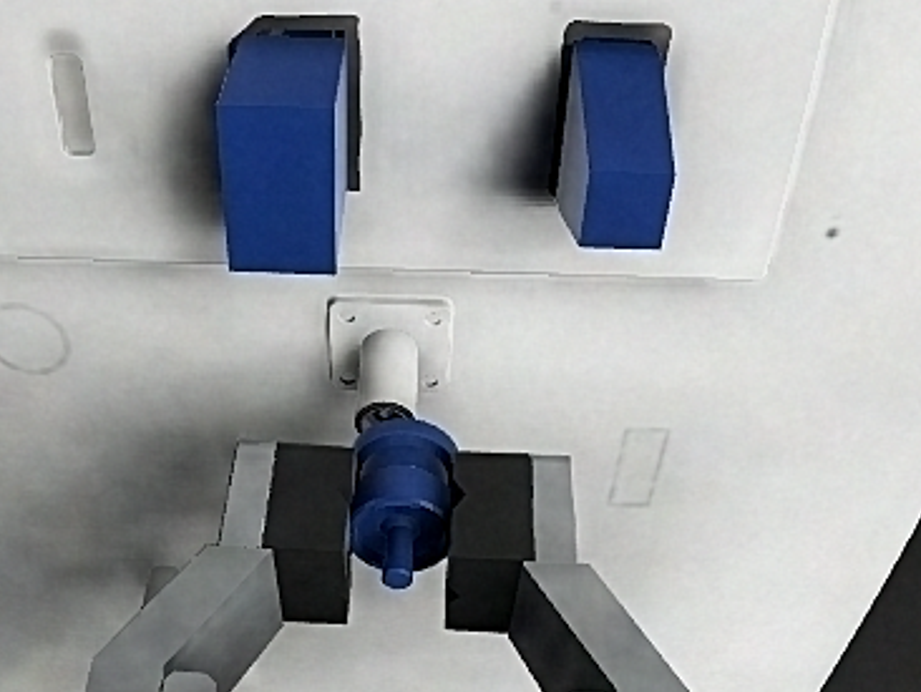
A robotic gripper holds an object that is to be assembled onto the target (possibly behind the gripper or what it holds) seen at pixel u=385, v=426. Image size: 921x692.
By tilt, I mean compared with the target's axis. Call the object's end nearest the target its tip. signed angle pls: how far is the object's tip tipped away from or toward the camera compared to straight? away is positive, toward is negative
+7°
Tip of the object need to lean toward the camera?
Yes
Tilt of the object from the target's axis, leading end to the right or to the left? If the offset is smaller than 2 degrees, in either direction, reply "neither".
neither
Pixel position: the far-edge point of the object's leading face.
x=402, y=498
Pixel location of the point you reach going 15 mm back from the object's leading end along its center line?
x=399, y=538
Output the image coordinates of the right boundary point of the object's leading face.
x=460, y=461
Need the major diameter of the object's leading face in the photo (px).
110 px
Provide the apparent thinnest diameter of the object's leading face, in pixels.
82 px
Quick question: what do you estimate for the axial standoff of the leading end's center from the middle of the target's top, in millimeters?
5.9 mm
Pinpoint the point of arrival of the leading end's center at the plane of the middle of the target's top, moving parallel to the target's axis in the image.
x=406, y=426
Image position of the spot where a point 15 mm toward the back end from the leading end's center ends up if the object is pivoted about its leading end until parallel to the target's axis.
x=401, y=548
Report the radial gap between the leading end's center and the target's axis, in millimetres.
2.9 mm
